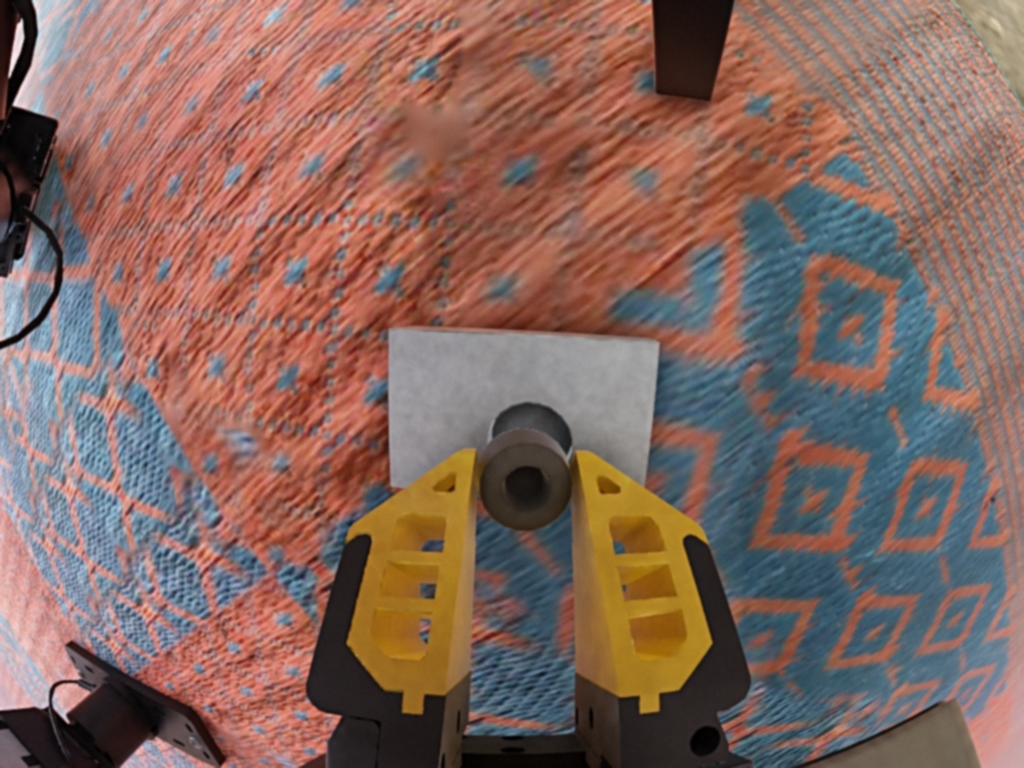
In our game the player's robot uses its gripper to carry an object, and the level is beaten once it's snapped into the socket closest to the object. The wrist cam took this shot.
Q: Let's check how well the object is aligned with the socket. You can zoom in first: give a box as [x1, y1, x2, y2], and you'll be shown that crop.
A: [450, 350, 640, 540]
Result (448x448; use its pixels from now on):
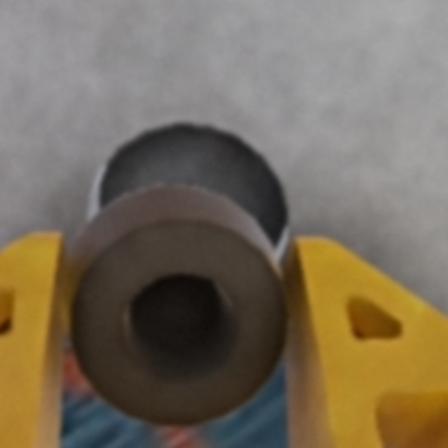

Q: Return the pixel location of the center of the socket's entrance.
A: (187, 221)

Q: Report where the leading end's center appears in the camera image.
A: (169, 290)

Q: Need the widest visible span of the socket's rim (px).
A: 203

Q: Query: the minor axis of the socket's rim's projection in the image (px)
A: 191

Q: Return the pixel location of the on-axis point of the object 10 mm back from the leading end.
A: (177, 317)

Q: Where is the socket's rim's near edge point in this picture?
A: (217, 127)

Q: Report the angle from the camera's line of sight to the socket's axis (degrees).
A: 17

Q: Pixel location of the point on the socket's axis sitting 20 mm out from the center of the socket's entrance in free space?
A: (170, 272)

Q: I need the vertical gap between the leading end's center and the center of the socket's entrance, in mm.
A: 17.9

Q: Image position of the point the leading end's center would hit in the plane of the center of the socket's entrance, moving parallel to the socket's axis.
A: (184, 243)

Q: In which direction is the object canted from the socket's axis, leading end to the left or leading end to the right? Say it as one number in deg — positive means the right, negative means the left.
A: -10

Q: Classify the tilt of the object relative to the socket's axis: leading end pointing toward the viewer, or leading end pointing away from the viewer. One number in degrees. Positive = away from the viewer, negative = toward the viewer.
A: 6

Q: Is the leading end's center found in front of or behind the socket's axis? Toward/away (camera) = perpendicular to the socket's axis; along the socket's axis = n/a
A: behind

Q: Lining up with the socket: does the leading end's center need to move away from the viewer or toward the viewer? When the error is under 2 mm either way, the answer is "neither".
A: toward
